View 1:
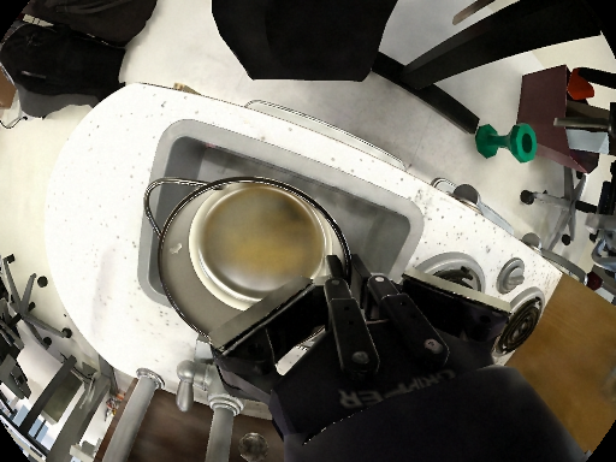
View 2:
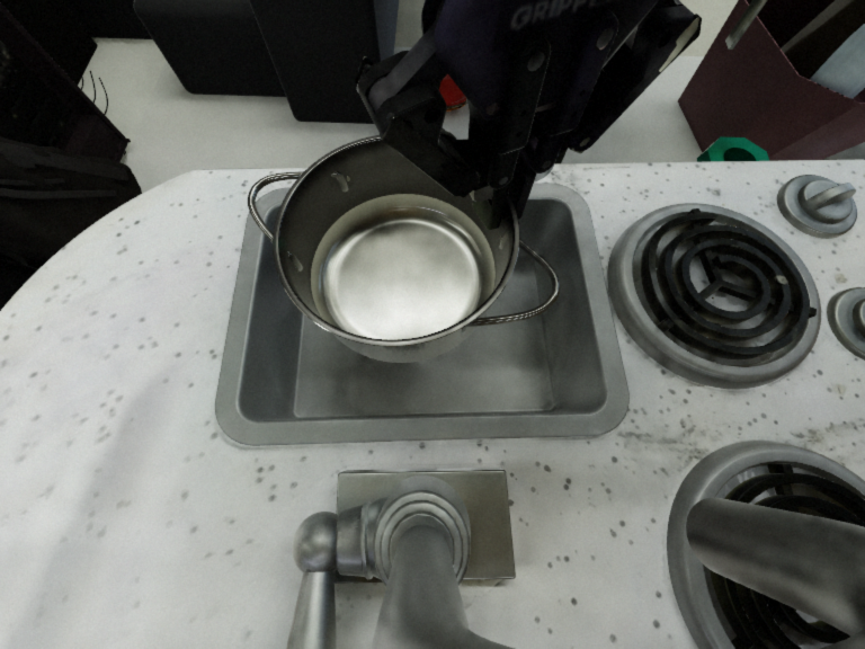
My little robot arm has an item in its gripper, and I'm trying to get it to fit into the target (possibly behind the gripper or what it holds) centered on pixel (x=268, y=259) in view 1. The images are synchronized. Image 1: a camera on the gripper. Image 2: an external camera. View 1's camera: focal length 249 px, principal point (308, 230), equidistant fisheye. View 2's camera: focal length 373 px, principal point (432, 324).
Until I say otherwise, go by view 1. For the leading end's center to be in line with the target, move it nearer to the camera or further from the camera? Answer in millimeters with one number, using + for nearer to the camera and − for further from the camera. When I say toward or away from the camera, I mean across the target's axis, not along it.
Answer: -12

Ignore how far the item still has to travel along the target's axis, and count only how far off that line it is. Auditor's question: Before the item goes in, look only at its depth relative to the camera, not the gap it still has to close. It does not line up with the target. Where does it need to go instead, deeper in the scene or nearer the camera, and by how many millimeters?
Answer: Deeper in the scene, 12 mm

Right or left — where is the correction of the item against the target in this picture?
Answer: Right

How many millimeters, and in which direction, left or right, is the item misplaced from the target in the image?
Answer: 9 mm, left

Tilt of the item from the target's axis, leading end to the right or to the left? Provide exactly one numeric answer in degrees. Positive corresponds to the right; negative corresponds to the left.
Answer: 0
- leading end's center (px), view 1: (261, 246)
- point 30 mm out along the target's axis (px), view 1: (266, 275)
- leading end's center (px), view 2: (405, 281)
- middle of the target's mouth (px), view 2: (421, 297)
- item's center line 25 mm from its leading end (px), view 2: (402, 262)
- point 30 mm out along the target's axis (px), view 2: (420, 276)
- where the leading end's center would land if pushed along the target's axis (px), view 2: (405, 283)
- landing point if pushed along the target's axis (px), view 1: (261, 244)
